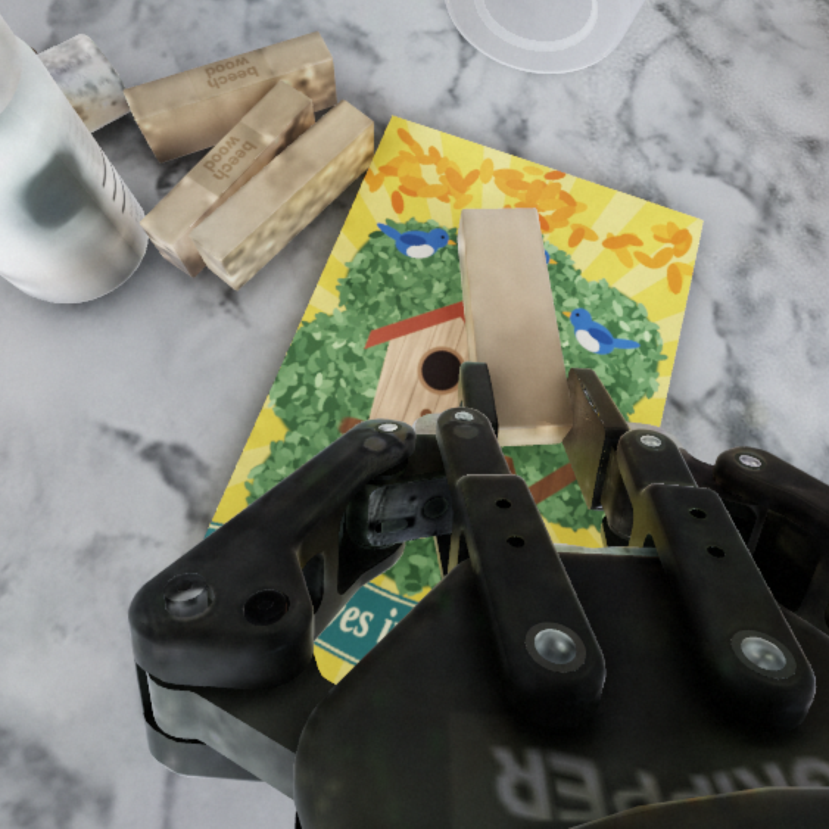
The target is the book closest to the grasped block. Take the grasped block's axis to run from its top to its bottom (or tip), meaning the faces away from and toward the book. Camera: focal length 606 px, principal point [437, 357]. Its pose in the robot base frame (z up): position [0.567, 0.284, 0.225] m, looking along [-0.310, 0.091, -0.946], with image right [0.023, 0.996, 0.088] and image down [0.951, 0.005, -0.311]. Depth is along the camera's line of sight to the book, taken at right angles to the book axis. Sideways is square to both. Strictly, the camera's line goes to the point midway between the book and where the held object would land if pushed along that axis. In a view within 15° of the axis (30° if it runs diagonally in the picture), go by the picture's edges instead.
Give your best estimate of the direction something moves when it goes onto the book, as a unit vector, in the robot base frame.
[0.00, 0.00, -1.00]
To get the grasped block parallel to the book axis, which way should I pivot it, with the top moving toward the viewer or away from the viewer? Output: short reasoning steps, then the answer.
If it were straight, the grasped block would be seen about 23° from end-on
It's seen about 31° from end-on
Its top leans 31 - 23 = 8° away from the viewer, so its bottom points toward the viewer
So: toward
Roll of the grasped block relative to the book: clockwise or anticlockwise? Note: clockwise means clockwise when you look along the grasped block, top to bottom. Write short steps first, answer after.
Across its bottom, its midline runs from [465, 333] to [543, 332]
Matched to the book, that would run from [467, 321] to [542, 344]
So it's rolled about 21° anticlockwise
So: anticlockwise
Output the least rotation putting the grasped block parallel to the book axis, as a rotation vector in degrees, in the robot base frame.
[-1, 9, 0]
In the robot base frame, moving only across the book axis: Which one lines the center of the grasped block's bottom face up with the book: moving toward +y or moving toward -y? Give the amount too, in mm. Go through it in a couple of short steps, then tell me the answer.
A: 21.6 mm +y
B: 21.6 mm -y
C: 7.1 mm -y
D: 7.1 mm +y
Move to the right ≈ 0.8 mm, along [0.51, 0.86, 0.00]
Move away from the viewer ≈ -15.2 mm, along [-0.86, 0.51, 0.00]
y: 0.8 × 0.86 + -15.2 × 0.51 = -7.1 mm
So: C
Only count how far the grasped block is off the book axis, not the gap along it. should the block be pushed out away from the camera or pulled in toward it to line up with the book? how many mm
pulled in toward the camera, 15.2 mm
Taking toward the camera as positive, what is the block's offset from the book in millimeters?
-15.2 mm
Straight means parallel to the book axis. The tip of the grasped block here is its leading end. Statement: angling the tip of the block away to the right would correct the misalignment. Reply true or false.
false
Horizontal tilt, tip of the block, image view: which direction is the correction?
Left
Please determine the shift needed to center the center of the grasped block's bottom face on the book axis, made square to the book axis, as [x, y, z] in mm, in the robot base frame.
[13.5, -7.0, 0.0]
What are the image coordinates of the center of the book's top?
[473, 392]
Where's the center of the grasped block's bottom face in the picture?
[504, 332]
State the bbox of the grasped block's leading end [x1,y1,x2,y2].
[456, 237, 561, 448]
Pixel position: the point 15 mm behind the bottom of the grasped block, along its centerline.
[513, 307]
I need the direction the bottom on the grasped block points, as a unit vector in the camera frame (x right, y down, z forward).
[-0.07, 0.46, 0.89]
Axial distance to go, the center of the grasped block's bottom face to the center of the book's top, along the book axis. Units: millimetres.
22.5 mm
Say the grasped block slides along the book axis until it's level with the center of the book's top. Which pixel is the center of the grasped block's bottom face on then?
[492, 355]
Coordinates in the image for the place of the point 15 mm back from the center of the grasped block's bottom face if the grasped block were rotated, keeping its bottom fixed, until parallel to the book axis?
[514, 314]
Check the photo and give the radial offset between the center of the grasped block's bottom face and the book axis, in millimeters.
15.2 mm
